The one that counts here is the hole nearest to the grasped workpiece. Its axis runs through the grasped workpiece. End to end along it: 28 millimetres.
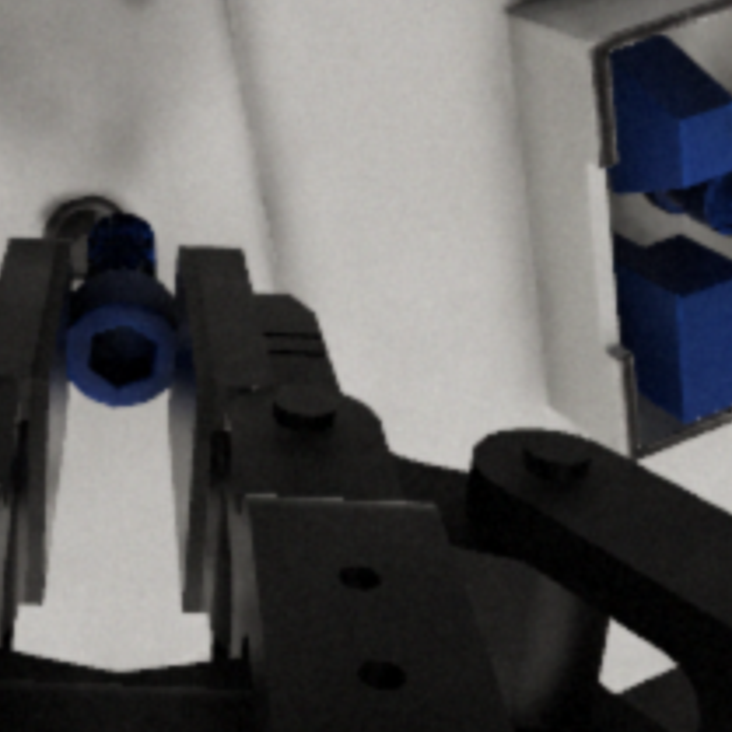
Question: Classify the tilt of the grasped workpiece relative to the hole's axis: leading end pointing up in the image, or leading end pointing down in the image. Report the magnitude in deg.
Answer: up, 5°

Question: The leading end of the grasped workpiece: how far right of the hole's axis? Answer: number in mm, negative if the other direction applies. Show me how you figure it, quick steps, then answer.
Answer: Leading end at (121, 240), hole at (86, 238)
Gap along the axis ≈ 9.6 mm
Pushed straight in, it lands at (97, 215)
Its miss has a component of 11.4 px right
Scale that way ≈ 7.55 px/mm
Offset = 11.4 / 7.55 = 1.5 mm
Answer: 1.5

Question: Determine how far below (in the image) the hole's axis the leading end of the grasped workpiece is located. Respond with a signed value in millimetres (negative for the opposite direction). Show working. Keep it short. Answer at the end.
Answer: Leading end at (121, 240), hole at (86, 238)
Gap along the axis ≈ 9.6 mm
Pushed straight in, it lands at (97, 215)
Its miss has a component of 21.7 px up in the image
Scale that way ≈ 7.38 px/mm
Offset = 21.7 / 7.38 = 2.9 mm
Answer: -2.9

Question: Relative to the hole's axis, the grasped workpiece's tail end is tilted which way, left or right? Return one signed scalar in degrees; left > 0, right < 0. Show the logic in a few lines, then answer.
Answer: Leading end at (121, 240)
20 mm back along its center line: (121, 319)
If it were straight, that would be at (179, 301)
The difference has a component of 54.9 px left
At about 8.73 px/mm, that's 54.9 / 8.73 = 6.3 mm
Its tail end leans asin(6.3 / 20) = 18° that way, so its leading end points right
Answer: 18
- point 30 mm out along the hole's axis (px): (167, 329)
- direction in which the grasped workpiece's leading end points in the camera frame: [-0.01, -0.41, 0.91]
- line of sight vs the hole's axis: 26°
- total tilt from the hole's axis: 19°
